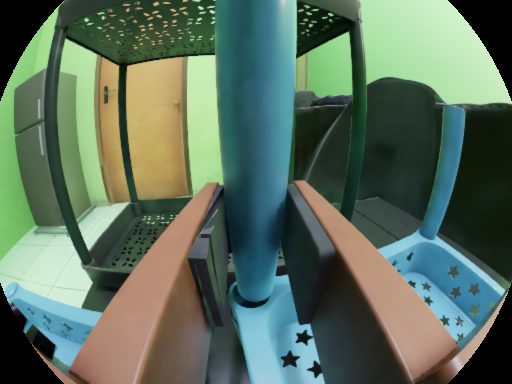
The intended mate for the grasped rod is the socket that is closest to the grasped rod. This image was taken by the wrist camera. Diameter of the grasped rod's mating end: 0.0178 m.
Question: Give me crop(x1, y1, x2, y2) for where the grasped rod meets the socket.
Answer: crop(180, 130, 360, 310)
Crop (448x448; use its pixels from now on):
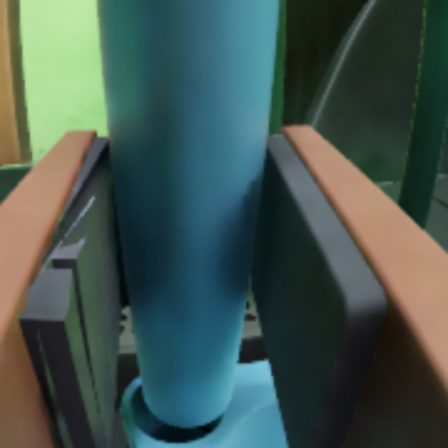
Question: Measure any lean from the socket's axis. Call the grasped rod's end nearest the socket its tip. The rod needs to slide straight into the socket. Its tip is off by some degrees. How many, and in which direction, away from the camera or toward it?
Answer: 8 degrees, away from the camera.
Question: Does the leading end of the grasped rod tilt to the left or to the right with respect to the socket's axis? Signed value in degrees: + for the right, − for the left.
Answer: 0
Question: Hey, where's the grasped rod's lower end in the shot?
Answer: (187, 392)
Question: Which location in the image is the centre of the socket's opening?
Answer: (177, 404)
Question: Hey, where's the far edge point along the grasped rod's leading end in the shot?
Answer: (187, 358)
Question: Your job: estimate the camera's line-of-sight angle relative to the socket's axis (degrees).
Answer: 38
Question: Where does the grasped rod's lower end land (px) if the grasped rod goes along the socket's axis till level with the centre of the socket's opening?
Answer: (187, 403)
